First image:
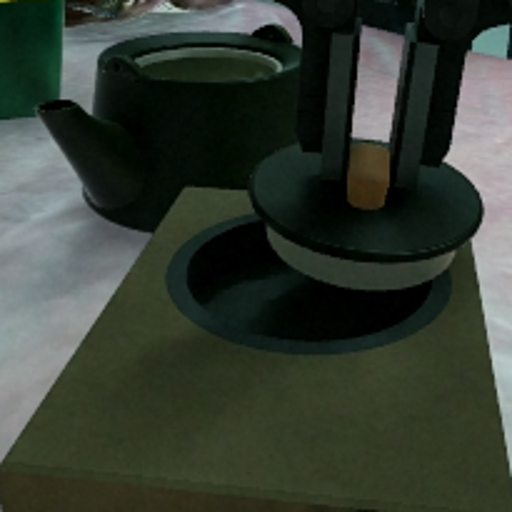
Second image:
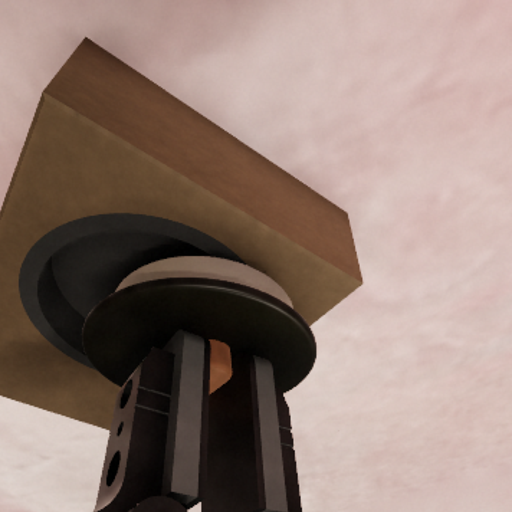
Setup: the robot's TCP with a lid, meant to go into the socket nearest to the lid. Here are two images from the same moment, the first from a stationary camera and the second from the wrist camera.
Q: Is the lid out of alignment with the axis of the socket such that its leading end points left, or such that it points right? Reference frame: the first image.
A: Left
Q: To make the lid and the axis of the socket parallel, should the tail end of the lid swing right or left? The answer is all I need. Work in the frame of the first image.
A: Left
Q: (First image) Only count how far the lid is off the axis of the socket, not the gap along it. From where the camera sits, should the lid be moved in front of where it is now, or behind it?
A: in front
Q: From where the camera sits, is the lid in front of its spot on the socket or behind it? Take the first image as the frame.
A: behind
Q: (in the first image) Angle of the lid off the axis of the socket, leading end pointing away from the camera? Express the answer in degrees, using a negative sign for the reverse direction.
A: 5.3
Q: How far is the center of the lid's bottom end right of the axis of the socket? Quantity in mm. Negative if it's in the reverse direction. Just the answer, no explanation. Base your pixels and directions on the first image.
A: 13
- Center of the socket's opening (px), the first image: (309, 269)
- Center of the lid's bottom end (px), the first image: (360, 234)
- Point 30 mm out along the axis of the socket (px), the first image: (312, 155)
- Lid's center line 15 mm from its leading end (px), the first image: (366, 183)
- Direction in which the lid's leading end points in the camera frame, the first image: [-0.08, 0.91, 0.40]
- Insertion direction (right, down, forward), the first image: [-0.03, 0.95, 0.31]
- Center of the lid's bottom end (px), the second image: (204, 316)
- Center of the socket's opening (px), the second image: (146, 315)
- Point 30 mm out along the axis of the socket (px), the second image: (125, 406)
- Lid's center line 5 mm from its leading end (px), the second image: (202, 332)
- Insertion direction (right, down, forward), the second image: [0.03, -0.74, 0.68]
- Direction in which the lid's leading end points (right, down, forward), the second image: [0.03, -0.80, 0.59]
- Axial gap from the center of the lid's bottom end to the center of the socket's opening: 4 mm
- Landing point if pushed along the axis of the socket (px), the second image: (205, 306)
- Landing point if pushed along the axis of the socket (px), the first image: (360, 247)
